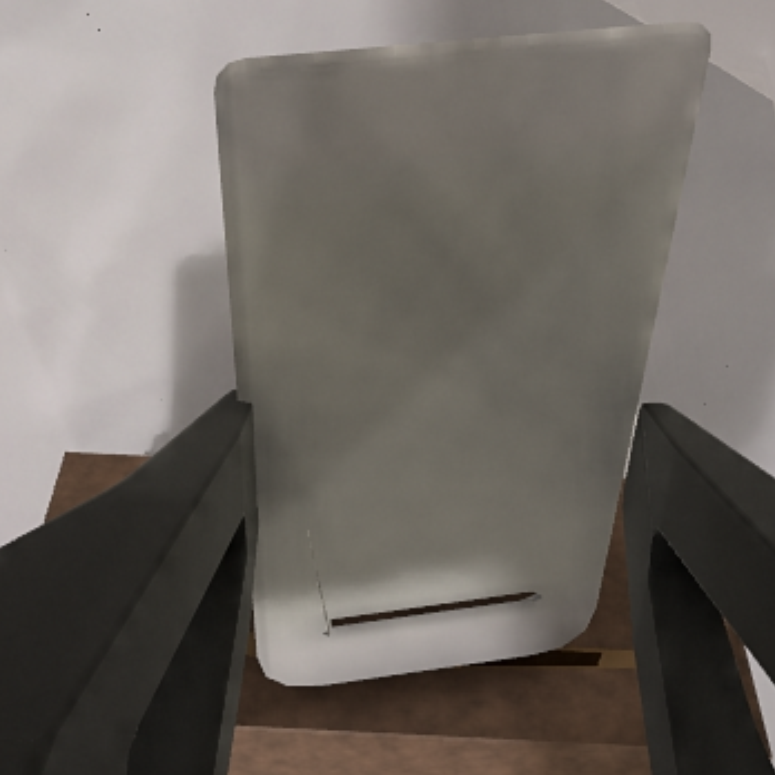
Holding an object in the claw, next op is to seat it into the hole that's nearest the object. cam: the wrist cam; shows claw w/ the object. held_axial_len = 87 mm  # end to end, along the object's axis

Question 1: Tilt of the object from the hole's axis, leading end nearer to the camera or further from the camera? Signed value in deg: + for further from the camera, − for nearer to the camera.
+1

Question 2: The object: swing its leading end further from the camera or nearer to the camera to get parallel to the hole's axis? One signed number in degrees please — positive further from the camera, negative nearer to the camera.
-1

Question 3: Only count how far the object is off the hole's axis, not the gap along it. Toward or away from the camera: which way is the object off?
Toward the camera

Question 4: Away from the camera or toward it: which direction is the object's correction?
Away from the camera.

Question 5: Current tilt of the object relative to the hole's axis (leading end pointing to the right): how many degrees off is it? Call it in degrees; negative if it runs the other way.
+1

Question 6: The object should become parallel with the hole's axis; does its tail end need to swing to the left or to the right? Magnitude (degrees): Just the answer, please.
1 degree right

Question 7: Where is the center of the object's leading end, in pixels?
(426, 672)

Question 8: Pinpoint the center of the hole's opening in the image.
(429, 657)

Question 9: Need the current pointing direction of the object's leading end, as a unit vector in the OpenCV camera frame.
[0.00, 0.74, 0.67]

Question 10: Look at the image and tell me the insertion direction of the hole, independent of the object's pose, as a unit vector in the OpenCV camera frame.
[-0.02, 0.75, 0.66]

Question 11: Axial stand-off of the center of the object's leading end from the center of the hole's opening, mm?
3.1 mm

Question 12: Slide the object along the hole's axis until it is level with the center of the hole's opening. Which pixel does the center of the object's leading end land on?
(425, 687)

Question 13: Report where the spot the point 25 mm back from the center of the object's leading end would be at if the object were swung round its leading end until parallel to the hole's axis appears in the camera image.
(441, 539)
